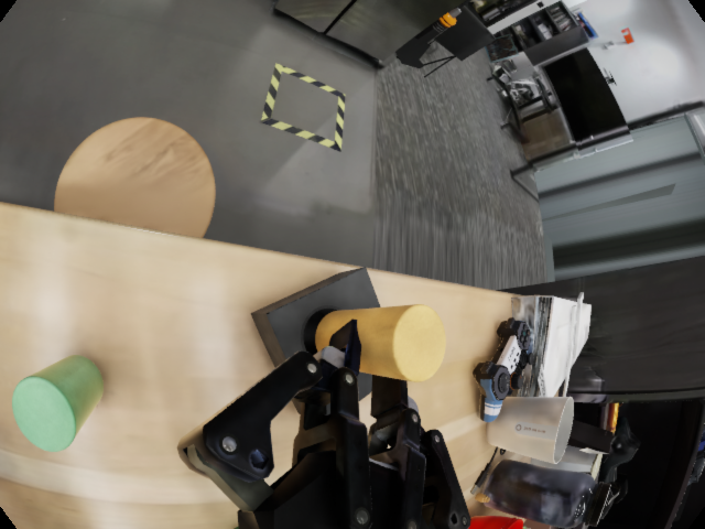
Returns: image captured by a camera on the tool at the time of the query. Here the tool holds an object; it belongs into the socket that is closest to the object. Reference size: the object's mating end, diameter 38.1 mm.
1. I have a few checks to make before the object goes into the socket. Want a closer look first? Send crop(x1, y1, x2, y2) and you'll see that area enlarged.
crop(250, 250, 470, 470)
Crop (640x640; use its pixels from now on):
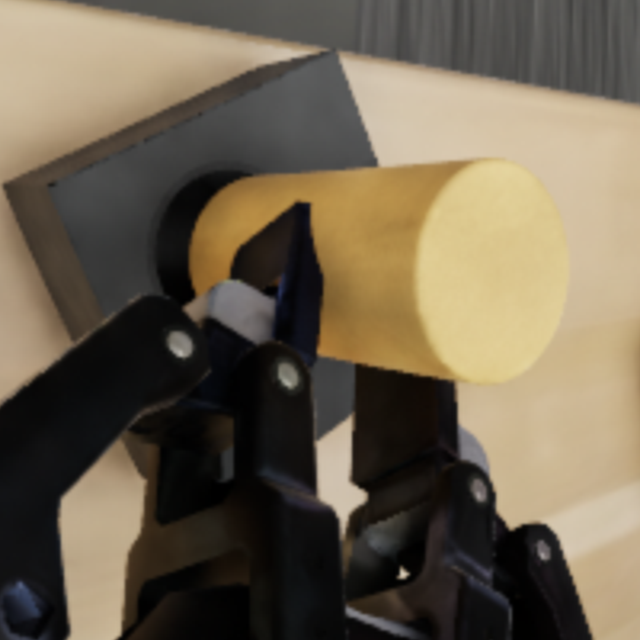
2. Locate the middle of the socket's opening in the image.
(229, 251)
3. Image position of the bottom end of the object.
(259, 257)
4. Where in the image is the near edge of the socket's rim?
(155, 241)
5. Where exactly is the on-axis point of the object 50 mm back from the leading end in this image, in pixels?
(405, 268)
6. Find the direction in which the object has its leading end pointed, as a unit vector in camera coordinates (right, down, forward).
[-0.57, 0.16, 0.80]
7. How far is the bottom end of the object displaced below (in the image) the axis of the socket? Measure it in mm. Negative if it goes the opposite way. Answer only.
+0.4
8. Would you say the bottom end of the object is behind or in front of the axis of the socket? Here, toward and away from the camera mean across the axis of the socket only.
Behind
